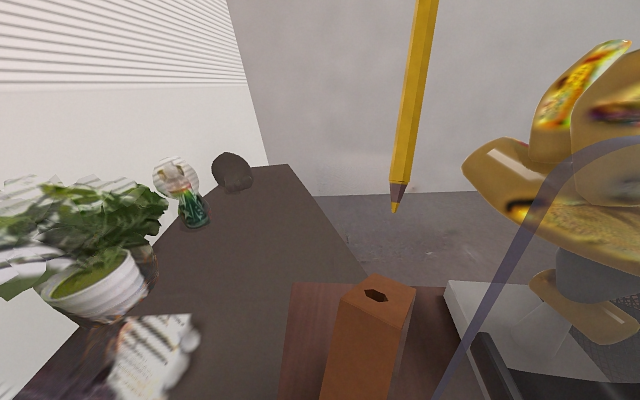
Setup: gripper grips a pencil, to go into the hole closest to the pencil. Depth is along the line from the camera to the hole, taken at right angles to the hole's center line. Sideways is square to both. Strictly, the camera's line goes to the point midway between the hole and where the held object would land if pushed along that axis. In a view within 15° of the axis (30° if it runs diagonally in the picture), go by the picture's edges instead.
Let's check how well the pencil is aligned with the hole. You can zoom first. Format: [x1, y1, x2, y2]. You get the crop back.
[220, 70, 470, 320]
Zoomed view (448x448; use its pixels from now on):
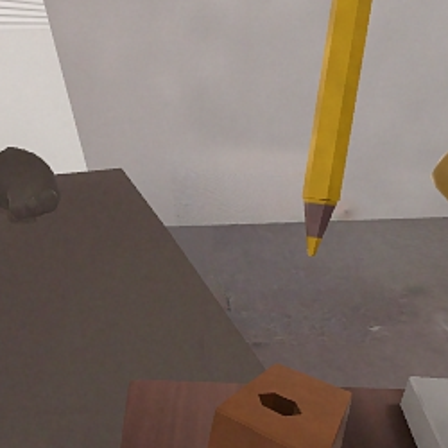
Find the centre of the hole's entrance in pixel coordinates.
(279, 403)
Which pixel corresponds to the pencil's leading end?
(311, 255)
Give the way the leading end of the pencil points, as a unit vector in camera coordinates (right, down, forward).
[-0.12, 0.99, 0.10]
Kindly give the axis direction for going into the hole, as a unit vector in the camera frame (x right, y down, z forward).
[-0.20, 0.98, 0.02]
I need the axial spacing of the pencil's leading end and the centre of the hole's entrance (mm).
31.1
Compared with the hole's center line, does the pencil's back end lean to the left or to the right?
left
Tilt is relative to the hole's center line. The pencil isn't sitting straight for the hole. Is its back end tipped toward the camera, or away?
Toward
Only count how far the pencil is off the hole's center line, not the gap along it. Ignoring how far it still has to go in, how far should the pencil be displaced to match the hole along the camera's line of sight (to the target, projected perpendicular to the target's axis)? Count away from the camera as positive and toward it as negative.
-3.3 mm
